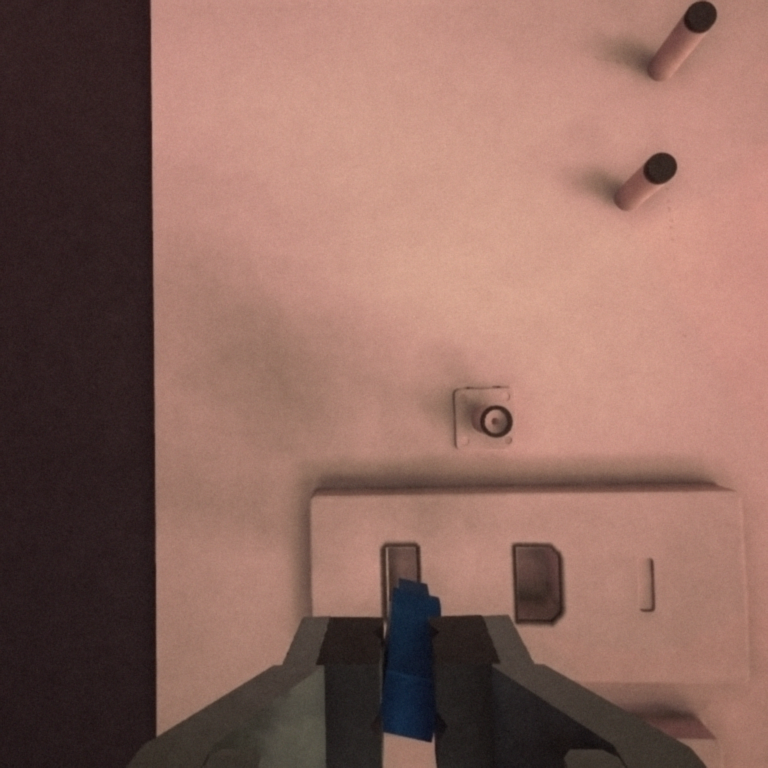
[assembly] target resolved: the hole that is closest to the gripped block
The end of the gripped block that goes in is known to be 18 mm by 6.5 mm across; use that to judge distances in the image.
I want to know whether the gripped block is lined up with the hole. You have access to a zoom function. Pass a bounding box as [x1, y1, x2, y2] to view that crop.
[220, 448, 540, 768]
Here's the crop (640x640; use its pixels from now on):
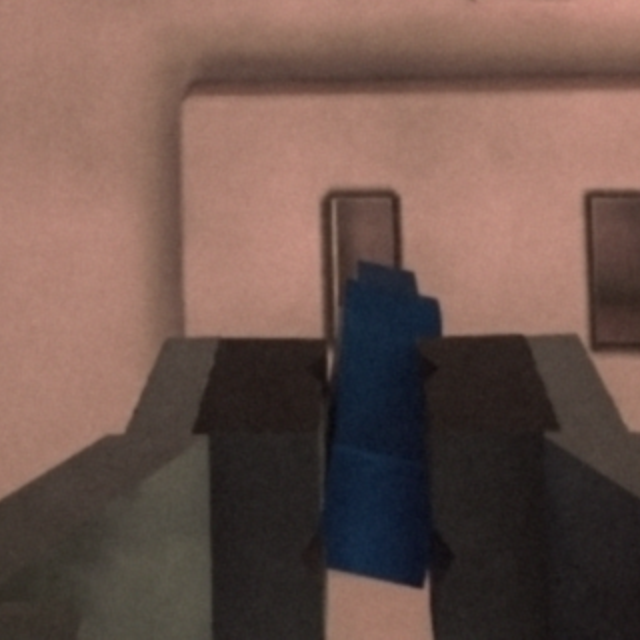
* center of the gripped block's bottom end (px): (372, 347)
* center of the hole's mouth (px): (363, 271)
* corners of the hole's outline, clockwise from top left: (330, 198), (392, 197), (396, 345), (334, 345)
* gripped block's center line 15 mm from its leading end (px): (376, 431)
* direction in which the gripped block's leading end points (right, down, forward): [0.03, 0.04, 1.00]
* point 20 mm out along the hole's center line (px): (361, 346)
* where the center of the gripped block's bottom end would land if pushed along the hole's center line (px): (373, 248)
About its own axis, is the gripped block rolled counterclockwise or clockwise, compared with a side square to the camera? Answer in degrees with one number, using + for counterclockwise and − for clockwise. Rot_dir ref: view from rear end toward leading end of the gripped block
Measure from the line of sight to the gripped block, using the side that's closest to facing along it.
-12
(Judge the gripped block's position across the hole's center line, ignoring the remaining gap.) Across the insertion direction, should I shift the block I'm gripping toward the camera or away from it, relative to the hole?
I should shift it away from the camera.
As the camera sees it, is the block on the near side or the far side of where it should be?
the near side
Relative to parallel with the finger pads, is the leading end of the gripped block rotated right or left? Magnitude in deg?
0°
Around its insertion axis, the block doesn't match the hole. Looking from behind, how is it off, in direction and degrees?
Clockwise by 11°
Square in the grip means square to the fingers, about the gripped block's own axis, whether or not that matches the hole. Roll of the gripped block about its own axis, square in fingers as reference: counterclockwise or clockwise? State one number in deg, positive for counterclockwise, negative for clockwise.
-11
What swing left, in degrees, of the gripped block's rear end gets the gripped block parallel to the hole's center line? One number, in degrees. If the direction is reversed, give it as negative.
1
